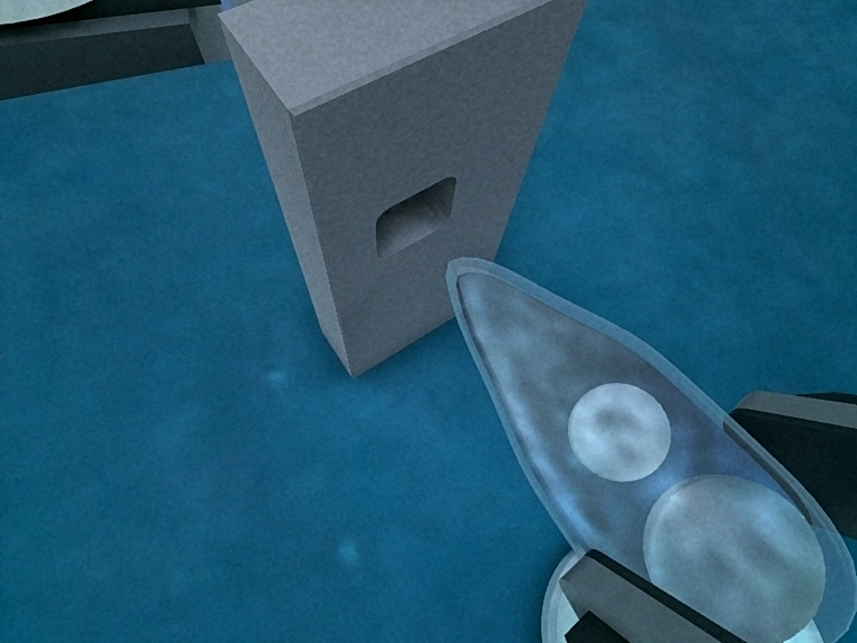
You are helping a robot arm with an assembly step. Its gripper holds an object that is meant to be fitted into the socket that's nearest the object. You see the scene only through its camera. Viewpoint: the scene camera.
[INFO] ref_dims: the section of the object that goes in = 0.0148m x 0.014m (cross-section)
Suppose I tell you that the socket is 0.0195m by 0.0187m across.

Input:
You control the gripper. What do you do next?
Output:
Swing the object's tail end 3.9° left, pivoting on its leading end. Turn it 18.9° clockwise, as seen from its tail end. Then guide it straight in.
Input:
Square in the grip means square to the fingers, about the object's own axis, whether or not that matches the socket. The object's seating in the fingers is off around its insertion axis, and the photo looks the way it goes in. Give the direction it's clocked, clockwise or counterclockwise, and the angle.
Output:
counterclockwise, 21.5°
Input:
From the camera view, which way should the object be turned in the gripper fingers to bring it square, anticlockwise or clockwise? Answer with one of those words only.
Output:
clockwise
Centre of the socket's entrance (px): [415, 219]
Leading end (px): [454, 267]
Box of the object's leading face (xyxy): [441, 252, 466, 281]
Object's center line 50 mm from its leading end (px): [634, 468]
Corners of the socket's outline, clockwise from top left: [375, 215], [458, 171], [449, 223], [377, 263]
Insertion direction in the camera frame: [-0.56, -0.78, 0.28]
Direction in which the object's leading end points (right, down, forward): [-0.61, -0.73, 0.29]
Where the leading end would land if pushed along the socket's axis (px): [416, 218]
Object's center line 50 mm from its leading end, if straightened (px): [618, 480]
